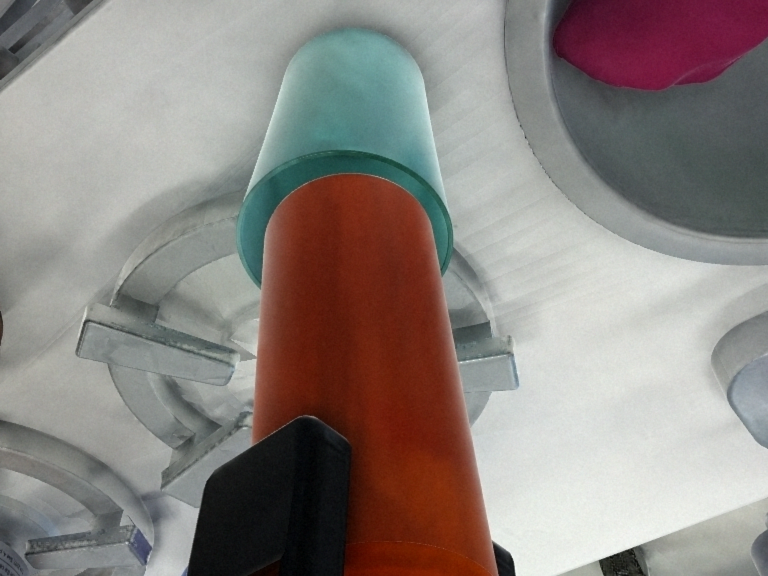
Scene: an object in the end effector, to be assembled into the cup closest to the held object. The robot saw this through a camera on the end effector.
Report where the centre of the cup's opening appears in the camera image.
(344, 244)
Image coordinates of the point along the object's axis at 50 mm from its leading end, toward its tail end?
(360, 431)
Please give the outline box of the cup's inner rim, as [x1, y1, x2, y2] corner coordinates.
[241, 156, 448, 320]
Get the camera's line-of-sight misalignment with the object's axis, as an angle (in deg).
37°
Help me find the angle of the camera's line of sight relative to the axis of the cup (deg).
38°
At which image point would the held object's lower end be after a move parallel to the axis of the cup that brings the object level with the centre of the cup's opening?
(350, 209)
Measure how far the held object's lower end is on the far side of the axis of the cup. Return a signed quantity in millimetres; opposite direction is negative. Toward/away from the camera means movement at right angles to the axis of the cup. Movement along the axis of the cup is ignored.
-9
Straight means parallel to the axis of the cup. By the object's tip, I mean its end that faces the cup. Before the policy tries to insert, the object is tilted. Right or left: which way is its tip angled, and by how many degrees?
Left, 4 degrees
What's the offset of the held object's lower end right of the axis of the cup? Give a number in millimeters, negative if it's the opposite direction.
1
